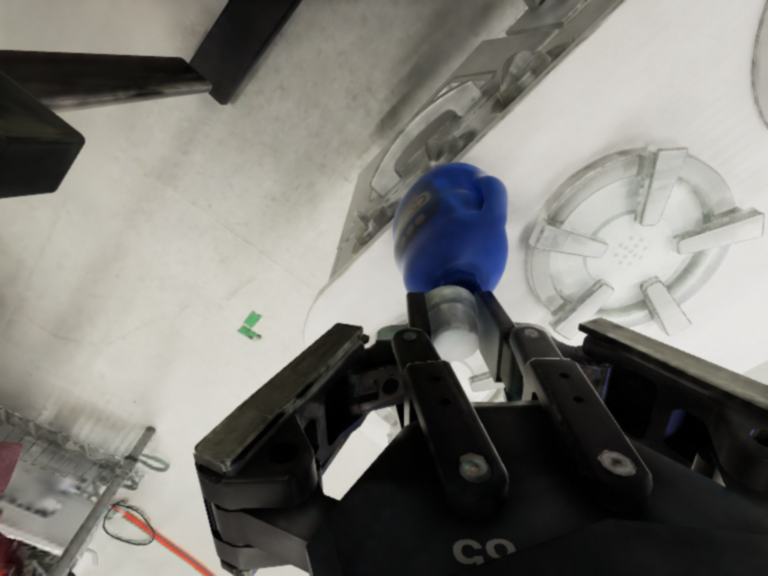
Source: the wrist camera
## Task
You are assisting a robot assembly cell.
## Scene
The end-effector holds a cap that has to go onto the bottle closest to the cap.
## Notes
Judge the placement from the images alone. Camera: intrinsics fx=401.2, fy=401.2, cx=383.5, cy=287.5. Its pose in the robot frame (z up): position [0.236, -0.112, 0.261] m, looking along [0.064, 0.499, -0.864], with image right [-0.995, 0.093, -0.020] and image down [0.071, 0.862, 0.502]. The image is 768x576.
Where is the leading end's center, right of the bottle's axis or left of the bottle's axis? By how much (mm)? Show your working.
Leading end at [447, 307], bottle at [460, 296]
Gap along the axis ≈ 2.4 mm
Pushed straight on, it lands at [446, 304]
Its miss has a component of 15.9 px left
Scale that way ≈ 2.32 px/mm
Offset = 15.9 / 2.32 = 6.9 mm
=> Left, 6.9 mm
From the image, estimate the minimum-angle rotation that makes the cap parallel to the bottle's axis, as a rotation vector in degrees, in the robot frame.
[7, 2, 0]
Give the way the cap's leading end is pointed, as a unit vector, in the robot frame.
[0.03, -0.12, -0.99]
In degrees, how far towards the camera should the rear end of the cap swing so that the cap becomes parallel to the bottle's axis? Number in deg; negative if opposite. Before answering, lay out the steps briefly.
If it were straight, the cap would be seen about 34° from end-on
It's seen about 41° from end-on
Its rear end leans 41 - 34 = 7° away from the camera, so its leading end points towards the camera
=> 7
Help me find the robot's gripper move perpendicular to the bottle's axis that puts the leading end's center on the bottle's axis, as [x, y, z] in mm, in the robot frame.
[-6.3, -3.4, 0.0]
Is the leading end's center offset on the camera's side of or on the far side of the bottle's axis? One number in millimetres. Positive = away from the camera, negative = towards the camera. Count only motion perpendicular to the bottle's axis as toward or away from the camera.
2.1
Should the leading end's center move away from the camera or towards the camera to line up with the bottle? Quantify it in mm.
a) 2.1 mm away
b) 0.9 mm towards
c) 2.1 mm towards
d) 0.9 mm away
c
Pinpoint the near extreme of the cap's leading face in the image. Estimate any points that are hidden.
[441, 285]
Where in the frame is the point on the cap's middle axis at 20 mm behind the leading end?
[454, 339]
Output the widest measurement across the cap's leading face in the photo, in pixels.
57 px
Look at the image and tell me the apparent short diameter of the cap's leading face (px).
43 px
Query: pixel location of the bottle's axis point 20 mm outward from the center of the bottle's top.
[468, 323]
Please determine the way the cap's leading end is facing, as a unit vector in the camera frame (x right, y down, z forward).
[-0.02, -0.60, 0.80]
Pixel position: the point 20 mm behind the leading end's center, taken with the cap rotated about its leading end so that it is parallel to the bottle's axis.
[452, 334]
